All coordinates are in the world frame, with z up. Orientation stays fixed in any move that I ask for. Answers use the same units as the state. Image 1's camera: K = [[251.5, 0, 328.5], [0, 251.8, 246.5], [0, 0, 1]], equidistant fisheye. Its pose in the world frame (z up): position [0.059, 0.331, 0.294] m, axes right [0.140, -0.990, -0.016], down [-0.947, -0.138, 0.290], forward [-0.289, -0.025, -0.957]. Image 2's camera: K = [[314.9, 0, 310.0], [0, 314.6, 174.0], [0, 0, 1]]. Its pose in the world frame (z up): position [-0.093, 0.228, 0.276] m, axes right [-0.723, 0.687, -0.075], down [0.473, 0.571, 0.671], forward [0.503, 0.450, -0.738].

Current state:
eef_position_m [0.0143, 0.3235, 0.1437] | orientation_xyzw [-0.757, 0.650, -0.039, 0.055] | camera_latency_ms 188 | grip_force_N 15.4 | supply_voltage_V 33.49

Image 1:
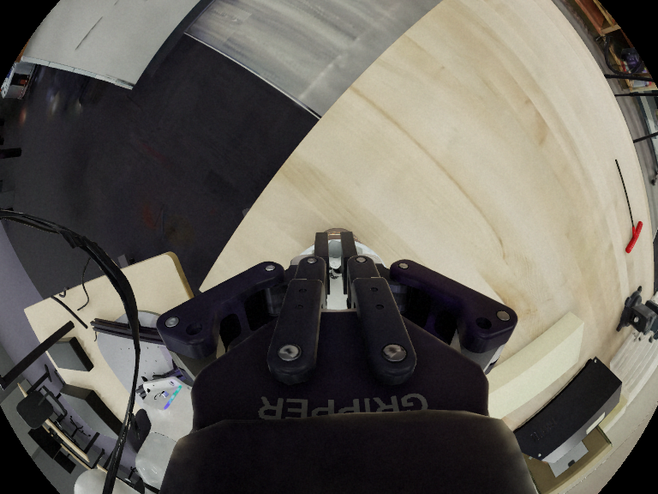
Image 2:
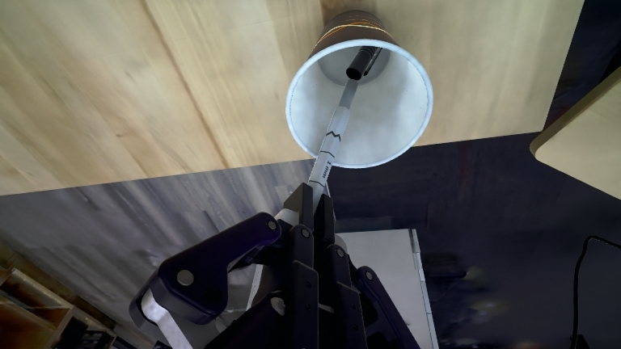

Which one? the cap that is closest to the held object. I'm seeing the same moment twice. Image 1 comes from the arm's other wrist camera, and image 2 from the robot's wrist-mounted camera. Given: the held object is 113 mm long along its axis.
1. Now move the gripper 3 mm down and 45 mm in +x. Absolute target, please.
[0.0593, 0.3235, 0.1407]
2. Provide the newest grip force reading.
15.4 N
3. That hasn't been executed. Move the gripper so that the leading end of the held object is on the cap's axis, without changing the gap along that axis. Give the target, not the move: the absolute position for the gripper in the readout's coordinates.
[0.0124, 0.3193, 0.1448]
